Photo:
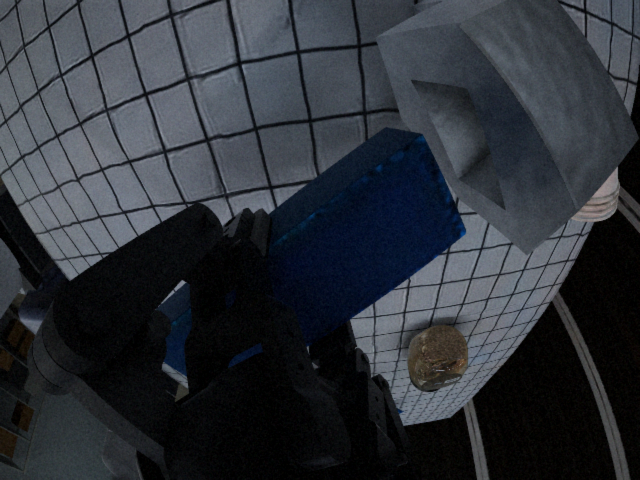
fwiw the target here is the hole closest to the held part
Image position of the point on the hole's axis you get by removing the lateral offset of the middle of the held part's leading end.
(437, 162)
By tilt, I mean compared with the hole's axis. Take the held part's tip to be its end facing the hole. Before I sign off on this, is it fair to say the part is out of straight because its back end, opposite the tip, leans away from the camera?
No
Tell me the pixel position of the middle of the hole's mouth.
(462, 144)
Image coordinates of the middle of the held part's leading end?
(429, 178)
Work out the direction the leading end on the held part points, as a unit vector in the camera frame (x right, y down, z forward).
[0.80, -0.59, -0.11]
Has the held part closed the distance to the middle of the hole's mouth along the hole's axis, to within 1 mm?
no
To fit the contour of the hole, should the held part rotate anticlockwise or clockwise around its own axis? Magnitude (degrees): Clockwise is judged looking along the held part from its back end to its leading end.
7° clockwise
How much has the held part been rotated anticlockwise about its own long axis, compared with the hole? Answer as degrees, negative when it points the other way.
7
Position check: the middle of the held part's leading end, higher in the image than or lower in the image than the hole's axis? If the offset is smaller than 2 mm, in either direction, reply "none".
lower
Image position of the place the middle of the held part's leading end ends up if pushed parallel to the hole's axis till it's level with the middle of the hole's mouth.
(450, 162)
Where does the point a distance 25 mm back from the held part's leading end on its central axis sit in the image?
(388, 209)
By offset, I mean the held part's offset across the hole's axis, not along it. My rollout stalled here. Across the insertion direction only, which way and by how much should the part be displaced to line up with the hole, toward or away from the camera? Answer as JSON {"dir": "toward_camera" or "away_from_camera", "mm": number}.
{"dir": "toward_camera", "mm": 24.9}
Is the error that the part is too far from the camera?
Yes
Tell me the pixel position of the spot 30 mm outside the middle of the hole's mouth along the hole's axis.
(404, 187)
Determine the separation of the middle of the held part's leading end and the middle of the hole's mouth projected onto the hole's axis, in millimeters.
13.4
